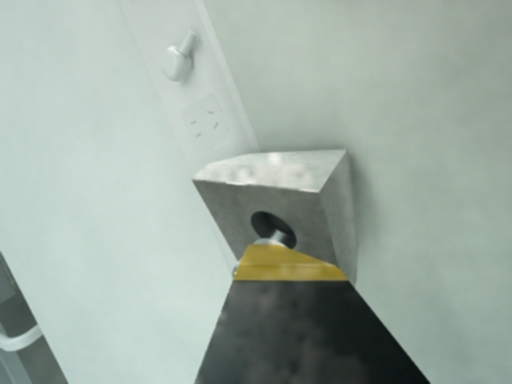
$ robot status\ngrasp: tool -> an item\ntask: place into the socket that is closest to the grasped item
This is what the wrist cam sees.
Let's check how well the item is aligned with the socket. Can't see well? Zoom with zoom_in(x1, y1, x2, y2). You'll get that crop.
zoom_in(220, 150, 380, 310)
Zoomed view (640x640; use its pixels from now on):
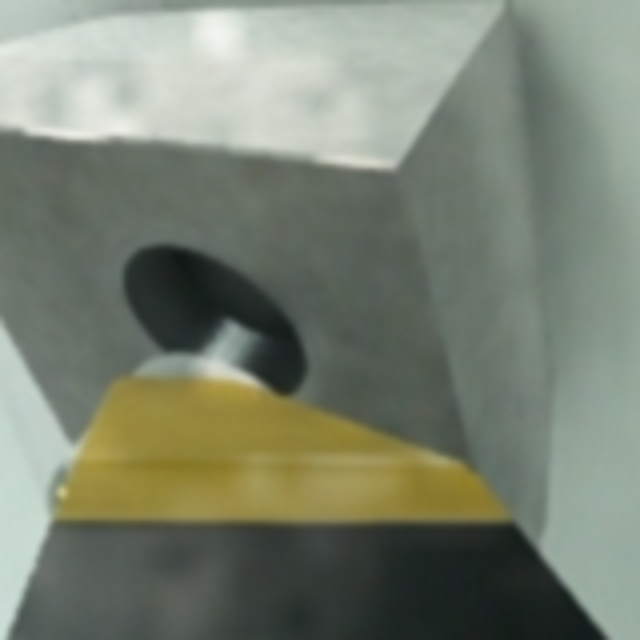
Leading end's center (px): (224, 432)
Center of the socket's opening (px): (210, 325)
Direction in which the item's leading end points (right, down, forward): [0.50, -0.51, 0.69]
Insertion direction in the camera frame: [0.54, -0.60, 0.58]
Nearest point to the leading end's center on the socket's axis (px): (156, 401)
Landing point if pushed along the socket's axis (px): (277, 351)

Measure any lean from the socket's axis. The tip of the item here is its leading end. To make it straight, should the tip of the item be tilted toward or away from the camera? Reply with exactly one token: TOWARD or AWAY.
TOWARD

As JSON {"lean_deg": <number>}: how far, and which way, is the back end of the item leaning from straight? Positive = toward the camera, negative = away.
{"lean_deg": 8}

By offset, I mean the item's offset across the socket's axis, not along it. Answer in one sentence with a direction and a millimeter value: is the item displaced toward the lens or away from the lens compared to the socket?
It is displaced 4.4 mm toward the lens.

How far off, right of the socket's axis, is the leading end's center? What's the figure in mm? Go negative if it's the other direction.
+9.4

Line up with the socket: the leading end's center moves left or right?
Left
